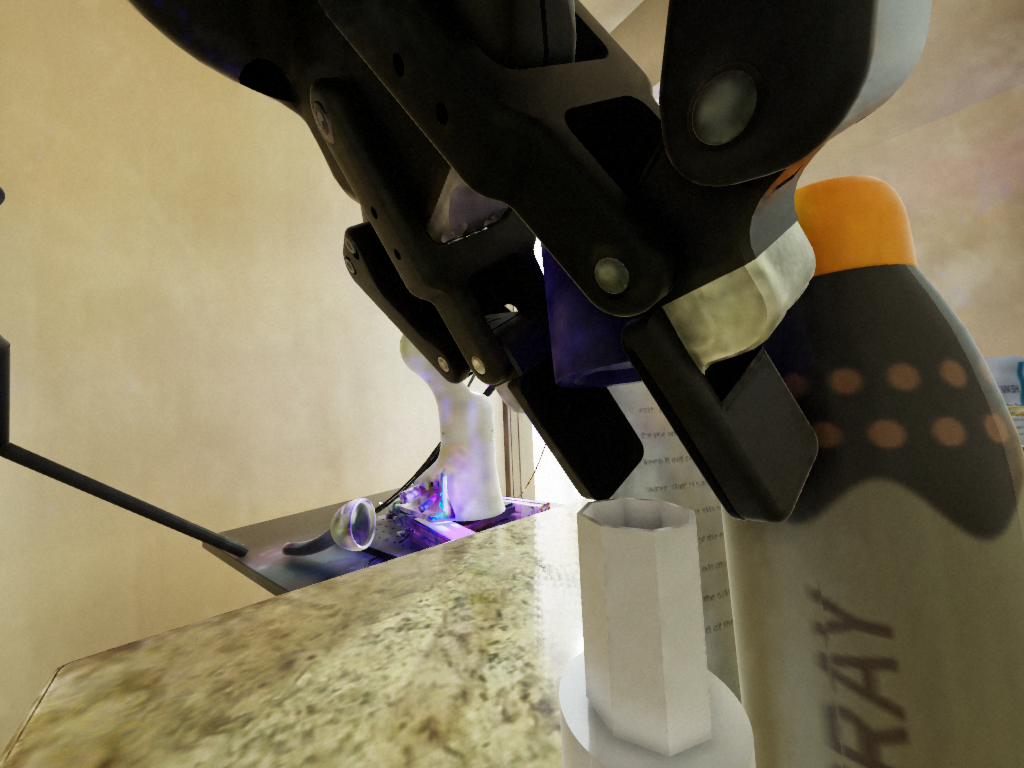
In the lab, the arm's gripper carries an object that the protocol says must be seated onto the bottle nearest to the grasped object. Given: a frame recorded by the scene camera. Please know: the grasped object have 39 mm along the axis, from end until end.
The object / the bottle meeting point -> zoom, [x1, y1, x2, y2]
[510, 260, 870, 620]
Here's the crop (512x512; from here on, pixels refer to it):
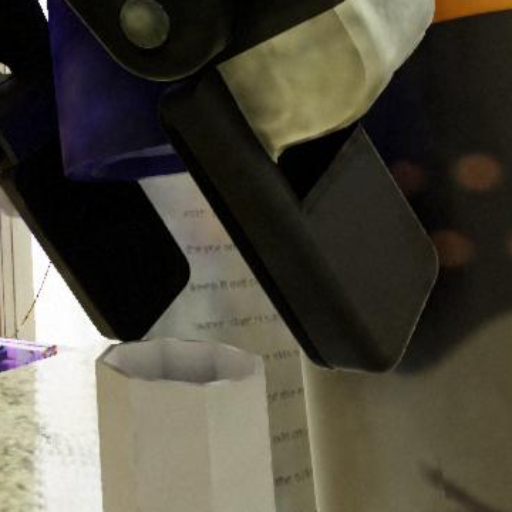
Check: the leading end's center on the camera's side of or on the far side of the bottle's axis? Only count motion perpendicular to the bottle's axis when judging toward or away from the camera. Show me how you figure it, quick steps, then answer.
Leading end at [179, 162], bottle at [178, 358]
Gap along the axis ≈ 28.6 mm
Pushed straight on, it lands at [191, 352]
Its miss has a component of 6.3 px away from the camera
Scale that way ≈ 1.93 px/mm
Offset = 6.3 / 1.93 = 3.3 mm
Final answer: far side
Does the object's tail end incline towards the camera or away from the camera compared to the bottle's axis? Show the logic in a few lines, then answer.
If it were straight, the object would be seen about 95° from end-on
It's seen about 98° from end-on
Its tail end leans 98 - 95 = 3° away from the camera, so its leading end points towards the camera
Final answer: away
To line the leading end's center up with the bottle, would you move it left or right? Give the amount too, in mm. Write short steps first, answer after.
Leading end at [179, 162], bottle at [178, 358]
Gap along the axis ≈ 28.6 mm
Pushed straight on, it lands at [191, 352]
Its miss has a component of 13.8 px right
Scale that way ≈ 7.22 px/mm
Offset = 13.8 / 7.22 = 1.9 mm
Final answer: left, 1.9 mm
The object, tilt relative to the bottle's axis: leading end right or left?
right
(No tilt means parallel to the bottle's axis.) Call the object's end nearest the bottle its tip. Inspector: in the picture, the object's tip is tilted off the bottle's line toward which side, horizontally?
Right
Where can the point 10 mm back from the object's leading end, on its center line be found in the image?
[169, 100]
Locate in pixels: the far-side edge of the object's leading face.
[179, 176]
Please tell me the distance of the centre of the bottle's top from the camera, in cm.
8.1 cm
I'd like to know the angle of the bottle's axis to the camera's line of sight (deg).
74 deg
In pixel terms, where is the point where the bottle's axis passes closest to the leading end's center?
[165, 161]
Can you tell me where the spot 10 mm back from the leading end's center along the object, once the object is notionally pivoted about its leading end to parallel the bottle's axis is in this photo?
[174, 98]
